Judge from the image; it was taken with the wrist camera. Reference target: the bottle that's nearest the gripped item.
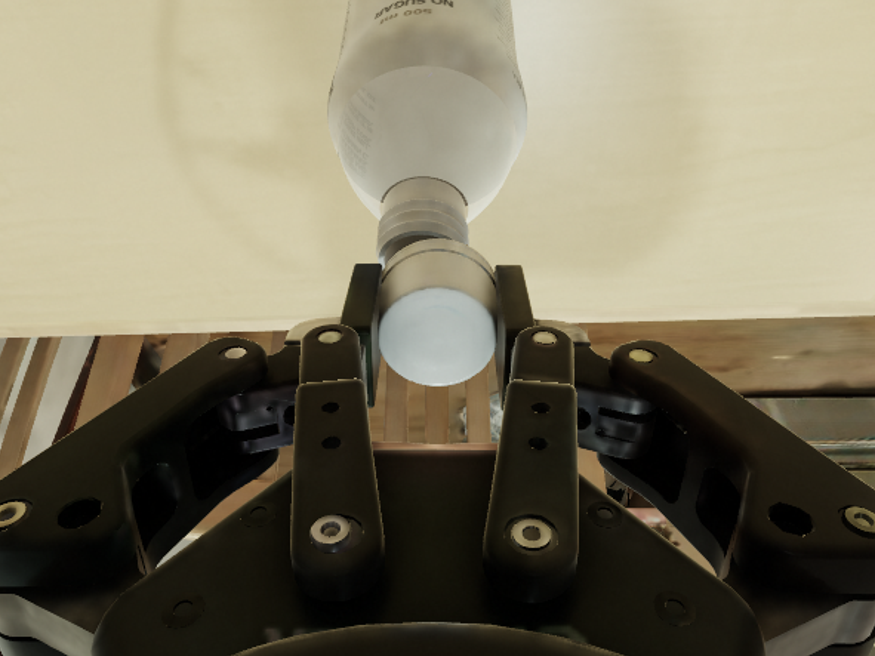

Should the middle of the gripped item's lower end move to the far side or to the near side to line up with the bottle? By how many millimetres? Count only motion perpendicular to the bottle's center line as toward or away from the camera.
1 mm to the far side

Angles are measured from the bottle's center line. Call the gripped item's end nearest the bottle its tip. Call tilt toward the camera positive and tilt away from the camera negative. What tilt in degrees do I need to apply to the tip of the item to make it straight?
+21.4°

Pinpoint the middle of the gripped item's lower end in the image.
(438, 292)

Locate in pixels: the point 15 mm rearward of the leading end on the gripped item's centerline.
(437, 321)

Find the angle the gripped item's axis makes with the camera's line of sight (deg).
29.2

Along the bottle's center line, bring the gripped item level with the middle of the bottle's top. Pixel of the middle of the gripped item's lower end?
(438, 260)

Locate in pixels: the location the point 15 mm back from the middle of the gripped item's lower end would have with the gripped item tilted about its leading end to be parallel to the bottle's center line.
(437, 337)
